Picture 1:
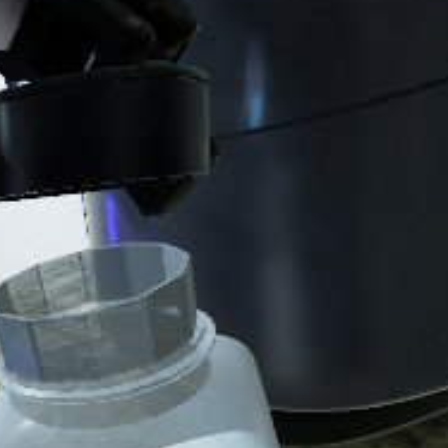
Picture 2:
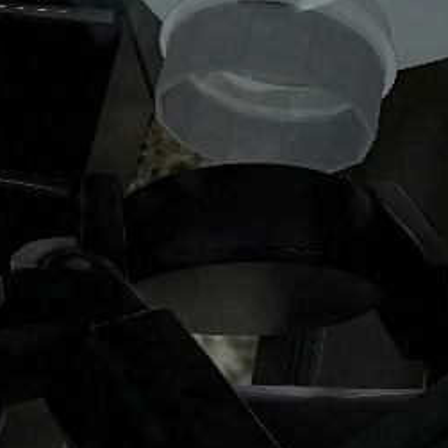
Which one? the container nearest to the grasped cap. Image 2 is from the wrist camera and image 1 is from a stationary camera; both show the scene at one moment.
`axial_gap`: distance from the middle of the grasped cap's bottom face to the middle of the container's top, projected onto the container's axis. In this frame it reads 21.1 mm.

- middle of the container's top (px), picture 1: (80, 277)
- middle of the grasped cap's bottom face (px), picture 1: (72, 191)
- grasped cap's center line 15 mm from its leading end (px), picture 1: (69, 121)
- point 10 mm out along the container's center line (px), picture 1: (73, 238)
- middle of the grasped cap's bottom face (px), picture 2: (240, 218)
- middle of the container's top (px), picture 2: (259, 128)
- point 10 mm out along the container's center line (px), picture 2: (251, 167)
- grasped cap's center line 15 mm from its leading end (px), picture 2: (244, 286)
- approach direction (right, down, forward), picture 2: [0.25, -0.88, 0.40]
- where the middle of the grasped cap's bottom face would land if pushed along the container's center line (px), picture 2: (257, 134)
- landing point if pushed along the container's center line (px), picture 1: (89, 278)

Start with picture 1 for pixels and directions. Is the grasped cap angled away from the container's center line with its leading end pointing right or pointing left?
left

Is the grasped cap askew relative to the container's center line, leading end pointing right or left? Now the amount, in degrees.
left, 9 degrees

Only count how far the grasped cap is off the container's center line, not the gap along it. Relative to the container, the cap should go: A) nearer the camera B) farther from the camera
B

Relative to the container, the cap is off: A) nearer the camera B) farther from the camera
A

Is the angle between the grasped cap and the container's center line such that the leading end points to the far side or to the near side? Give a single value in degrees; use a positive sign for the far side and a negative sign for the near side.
-11

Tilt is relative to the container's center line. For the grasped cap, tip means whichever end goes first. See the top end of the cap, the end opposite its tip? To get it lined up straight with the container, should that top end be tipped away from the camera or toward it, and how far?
Toward the camera, 11 degrees.

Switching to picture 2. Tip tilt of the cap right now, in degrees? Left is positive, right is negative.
+14°

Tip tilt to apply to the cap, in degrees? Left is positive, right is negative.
-14°
